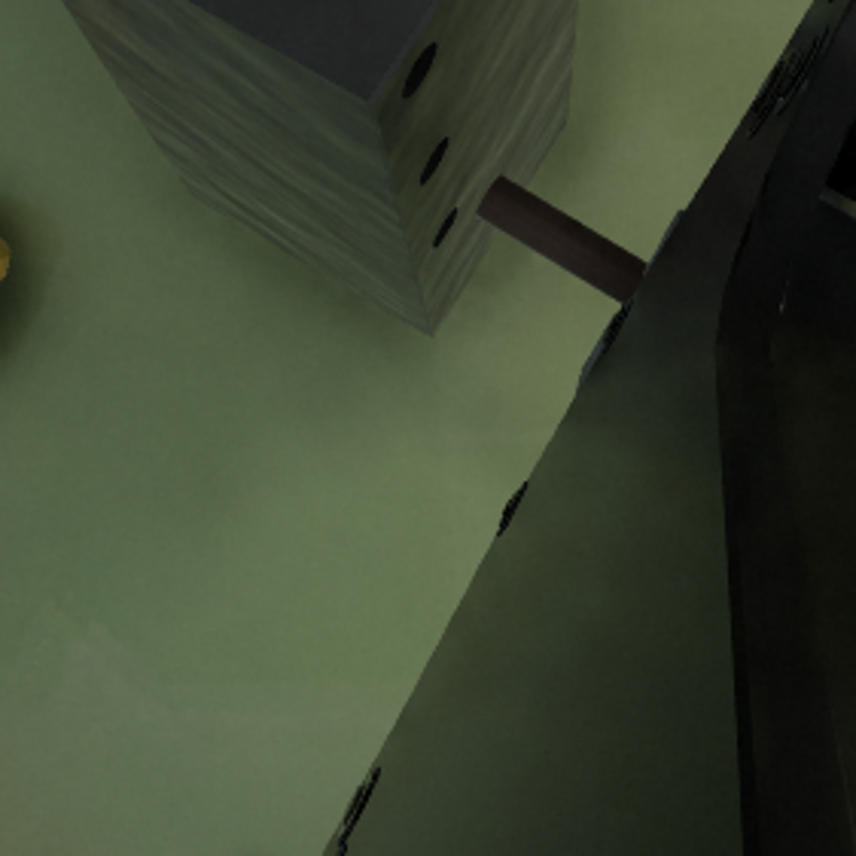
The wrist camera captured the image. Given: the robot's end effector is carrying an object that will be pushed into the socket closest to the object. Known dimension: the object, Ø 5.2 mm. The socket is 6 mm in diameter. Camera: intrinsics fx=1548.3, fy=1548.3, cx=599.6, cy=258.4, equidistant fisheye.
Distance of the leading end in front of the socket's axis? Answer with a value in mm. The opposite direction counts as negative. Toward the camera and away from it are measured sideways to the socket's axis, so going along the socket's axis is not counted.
0
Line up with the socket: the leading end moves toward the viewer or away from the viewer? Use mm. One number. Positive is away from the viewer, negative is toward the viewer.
0
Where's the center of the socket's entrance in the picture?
[434, 161]
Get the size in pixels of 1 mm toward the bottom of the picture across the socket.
9.2
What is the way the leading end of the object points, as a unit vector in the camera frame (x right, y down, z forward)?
[-0.85, -0.52, 0.06]
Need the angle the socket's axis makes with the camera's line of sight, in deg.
78
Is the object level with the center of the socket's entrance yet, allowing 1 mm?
no
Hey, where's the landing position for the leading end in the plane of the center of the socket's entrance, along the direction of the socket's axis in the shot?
[432, 163]
